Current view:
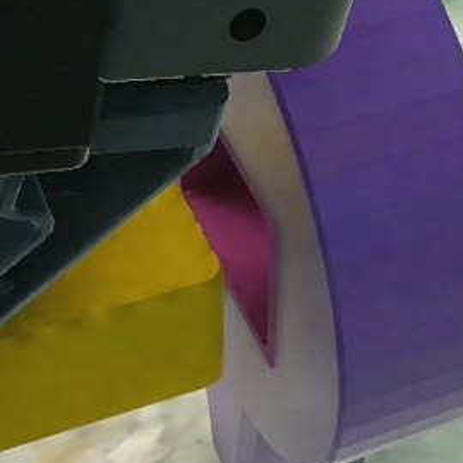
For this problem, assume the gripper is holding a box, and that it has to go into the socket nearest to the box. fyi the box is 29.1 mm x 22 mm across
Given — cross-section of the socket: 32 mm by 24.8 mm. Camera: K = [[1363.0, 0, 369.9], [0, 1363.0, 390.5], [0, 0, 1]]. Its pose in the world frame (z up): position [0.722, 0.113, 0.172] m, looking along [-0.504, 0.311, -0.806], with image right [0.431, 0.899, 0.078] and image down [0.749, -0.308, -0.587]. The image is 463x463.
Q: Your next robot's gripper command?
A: Move the box 5 mm toward the top of the picture. Then slide it straight in.

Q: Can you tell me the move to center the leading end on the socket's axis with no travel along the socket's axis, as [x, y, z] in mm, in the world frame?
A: [-3.6, 0.0, 3.1]

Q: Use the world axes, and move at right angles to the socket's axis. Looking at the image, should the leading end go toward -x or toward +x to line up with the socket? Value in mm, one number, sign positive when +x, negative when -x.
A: -4

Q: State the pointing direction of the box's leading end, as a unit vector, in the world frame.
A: [0.00, 1.00, -0.02]

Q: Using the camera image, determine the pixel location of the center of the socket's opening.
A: (221, 206)

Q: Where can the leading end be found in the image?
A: (188, 253)

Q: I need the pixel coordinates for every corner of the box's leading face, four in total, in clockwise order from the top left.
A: (148, 121), (229, 273), (229, 384), (154, 237)

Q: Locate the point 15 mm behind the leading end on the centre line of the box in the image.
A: (79, 284)

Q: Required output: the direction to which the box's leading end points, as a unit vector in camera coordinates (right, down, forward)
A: [0.90, -0.29, 0.32]

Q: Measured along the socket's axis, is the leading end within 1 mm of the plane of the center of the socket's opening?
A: no

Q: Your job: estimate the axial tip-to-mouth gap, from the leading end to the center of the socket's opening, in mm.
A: 6 mm

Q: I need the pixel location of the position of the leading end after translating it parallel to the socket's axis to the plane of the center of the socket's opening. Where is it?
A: (231, 241)

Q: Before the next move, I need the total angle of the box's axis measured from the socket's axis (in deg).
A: 1.1 degrees
